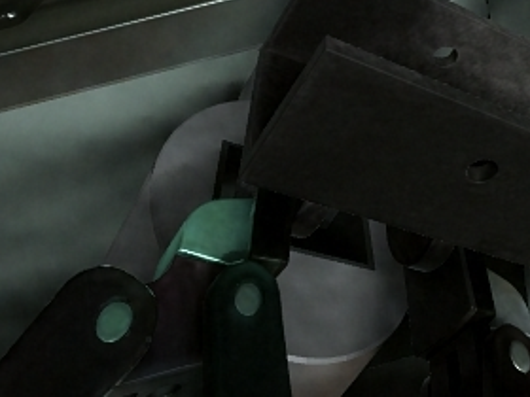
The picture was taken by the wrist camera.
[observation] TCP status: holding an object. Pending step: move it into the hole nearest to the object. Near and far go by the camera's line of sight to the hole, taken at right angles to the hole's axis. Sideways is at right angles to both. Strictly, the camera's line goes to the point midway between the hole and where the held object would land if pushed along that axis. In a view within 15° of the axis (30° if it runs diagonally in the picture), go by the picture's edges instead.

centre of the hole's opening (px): (295, 202)
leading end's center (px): (340, 224)
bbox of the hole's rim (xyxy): [215, 144, 368, 265]
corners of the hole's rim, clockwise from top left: (228, 144), (357, 183), (368, 265), (215, 227)
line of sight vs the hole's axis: 47°
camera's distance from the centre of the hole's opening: 16.5 cm
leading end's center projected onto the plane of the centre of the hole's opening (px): (303, 276)
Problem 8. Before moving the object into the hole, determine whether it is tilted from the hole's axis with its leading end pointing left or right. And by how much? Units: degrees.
2° left
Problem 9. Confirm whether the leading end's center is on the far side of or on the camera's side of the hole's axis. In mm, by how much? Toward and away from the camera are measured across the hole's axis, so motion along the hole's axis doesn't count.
17 mm to the camera's side
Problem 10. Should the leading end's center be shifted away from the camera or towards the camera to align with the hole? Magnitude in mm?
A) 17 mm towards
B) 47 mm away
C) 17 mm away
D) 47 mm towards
C
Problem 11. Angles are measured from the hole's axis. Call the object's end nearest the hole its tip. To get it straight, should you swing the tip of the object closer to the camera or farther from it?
closer
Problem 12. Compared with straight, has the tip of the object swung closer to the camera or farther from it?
farther
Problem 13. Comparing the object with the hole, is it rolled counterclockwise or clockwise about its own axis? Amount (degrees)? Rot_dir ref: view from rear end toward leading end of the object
1° clockwise
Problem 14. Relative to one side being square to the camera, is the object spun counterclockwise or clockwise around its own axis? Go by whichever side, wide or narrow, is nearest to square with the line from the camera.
counterclockwise
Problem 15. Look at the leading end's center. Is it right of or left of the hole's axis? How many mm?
12 mm right
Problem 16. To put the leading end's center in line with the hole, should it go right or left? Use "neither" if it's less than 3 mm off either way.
left
